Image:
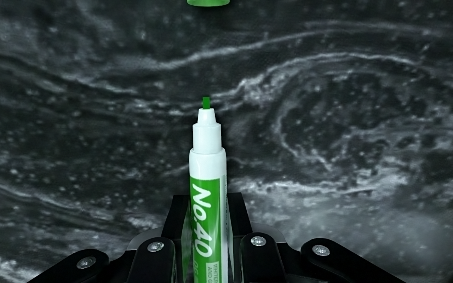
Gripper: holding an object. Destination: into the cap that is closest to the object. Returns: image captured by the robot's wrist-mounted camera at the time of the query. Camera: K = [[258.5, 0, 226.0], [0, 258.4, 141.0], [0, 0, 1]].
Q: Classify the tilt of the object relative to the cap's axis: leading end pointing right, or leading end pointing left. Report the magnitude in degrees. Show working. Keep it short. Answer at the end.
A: Leading end at [206, 96]
50 mm back along its center line: [209, 206]
If it were straight, that would be at [210, 201]
The difference has a component of 1.7 px left
At about 2.13 px/mm, that's 1.7 / 2.13 = 0.8 mm
Its rear end leans asin(0.8 / 50) = 1° that way, so its leading end points right
So: 1° right
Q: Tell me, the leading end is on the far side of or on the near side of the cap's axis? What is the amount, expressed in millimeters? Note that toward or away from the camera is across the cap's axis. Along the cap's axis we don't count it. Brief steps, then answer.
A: Leading end at [206, 96], cap at [208, 2]
Gap along the axis ≈ 34.8 mm
Pushed straight in, it lands at [202, 4]
Its miss has a component of 1.0 px to the far side
Scale that way ≈ 0.52 px/mm
Offset = 1.0 / 0.52 = 1.9 mm
So: 1.9 mm to the far side
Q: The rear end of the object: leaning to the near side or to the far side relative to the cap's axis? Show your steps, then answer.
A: Leading end at [206, 96]
50 mm back along its center line: [209, 206]
If it were straight, that would be at [210, 201]
The difference has a component of 4.6 px to the near side
At about 1.15 px/mm, that's 4.6 / 1.15 = 4.0 mm
Its rear end leans asin(4.0 / 50) = 5° that way, so its leading end points to the far side
So: Near side
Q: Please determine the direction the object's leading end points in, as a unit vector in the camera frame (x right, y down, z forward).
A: [-0.01, -0.97, -0.24]
